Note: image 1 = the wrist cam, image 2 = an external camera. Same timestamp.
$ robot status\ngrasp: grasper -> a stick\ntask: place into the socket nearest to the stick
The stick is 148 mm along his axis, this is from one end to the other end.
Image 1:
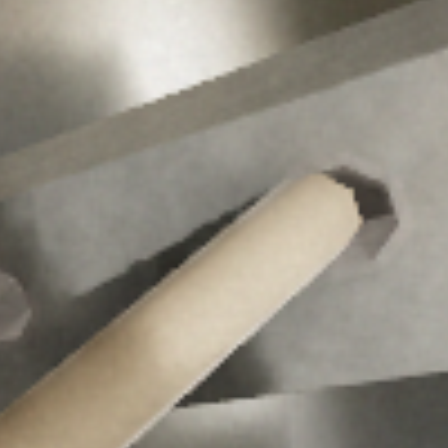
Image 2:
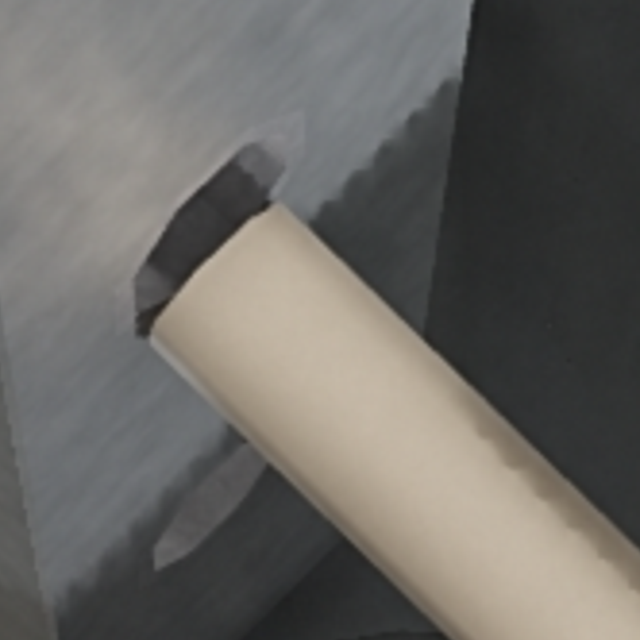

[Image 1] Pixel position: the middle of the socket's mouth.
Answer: (334, 219)

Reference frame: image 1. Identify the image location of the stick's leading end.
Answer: (312, 216)

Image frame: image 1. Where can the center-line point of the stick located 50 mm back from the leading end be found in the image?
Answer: (76, 420)

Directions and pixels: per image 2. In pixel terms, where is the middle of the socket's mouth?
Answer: (211, 222)

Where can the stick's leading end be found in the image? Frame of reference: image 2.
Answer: (213, 272)

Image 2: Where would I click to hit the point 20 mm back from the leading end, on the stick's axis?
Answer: (466, 519)

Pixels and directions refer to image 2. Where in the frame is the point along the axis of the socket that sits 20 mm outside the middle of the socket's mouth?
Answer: (472, 453)

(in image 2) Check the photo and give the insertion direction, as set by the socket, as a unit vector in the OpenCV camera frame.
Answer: [-0.72, -0.66, 0.22]

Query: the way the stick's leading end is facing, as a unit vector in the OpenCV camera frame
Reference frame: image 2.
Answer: [-0.71, -0.70, 0.08]

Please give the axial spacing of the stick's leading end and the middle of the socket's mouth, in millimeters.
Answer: 1.8 mm

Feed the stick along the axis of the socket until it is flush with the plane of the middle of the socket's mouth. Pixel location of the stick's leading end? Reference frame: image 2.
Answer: (190, 252)

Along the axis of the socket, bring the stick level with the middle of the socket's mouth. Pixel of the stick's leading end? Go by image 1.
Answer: (317, 210)

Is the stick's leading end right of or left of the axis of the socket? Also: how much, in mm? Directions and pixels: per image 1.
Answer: Left, 2.2 mm

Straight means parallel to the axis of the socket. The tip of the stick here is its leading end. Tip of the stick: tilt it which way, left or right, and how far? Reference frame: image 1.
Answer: 7° to the left

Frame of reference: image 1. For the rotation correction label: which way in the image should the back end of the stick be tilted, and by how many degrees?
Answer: Right, 7°

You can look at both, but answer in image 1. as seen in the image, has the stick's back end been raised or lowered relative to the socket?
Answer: it's been lowered.

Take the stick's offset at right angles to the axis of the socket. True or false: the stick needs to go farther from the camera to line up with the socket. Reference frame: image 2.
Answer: False

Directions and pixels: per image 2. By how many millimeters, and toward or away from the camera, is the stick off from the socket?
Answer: 1.0 mm away from the camera.
